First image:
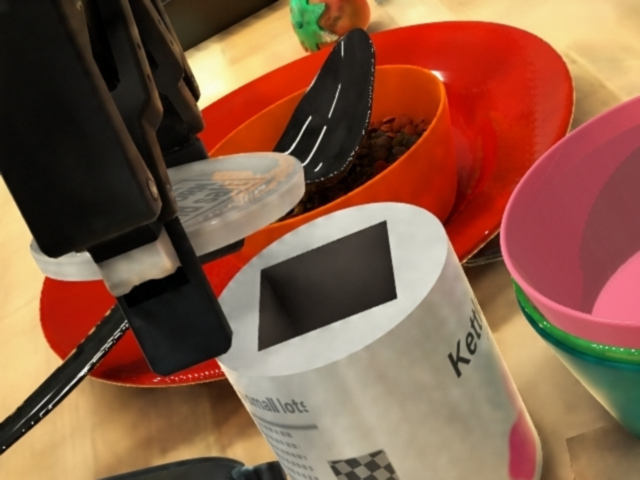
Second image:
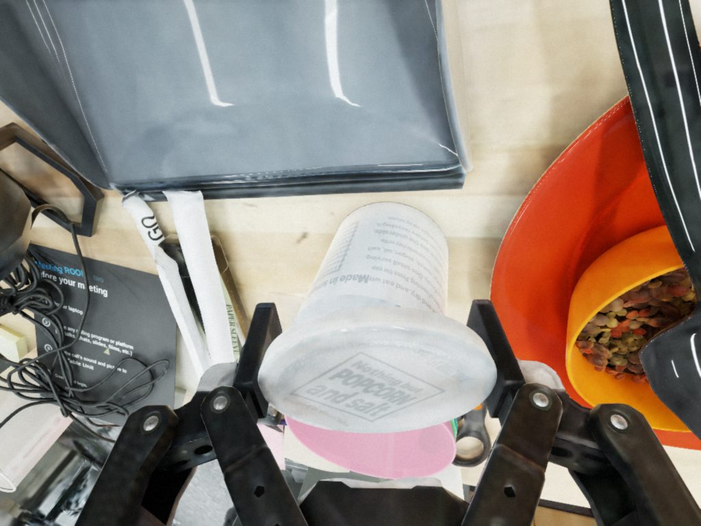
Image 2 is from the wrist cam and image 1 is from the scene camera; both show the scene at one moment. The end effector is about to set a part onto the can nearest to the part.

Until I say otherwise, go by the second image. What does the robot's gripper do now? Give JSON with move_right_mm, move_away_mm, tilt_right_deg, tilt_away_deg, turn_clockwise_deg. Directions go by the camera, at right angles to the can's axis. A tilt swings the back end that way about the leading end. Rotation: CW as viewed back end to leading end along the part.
{"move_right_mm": -5.5, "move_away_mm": 32.4, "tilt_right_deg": -14, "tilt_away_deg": -9, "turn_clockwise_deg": 0}
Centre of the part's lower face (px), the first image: [173, 224]
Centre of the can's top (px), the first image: [324, 283]
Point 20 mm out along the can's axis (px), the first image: [294, 228]
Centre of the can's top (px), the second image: [364, 355]
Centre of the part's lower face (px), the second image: [374, 372]
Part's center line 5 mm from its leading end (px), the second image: [375, 386]
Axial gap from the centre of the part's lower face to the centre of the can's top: 31.8 mm
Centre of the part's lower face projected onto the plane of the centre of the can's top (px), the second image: [388, 310]
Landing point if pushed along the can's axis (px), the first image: [224, 307]

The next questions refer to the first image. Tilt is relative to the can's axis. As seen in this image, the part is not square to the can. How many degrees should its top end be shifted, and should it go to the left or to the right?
12.7 degrees, to the left

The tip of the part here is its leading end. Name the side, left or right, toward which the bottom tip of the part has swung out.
left
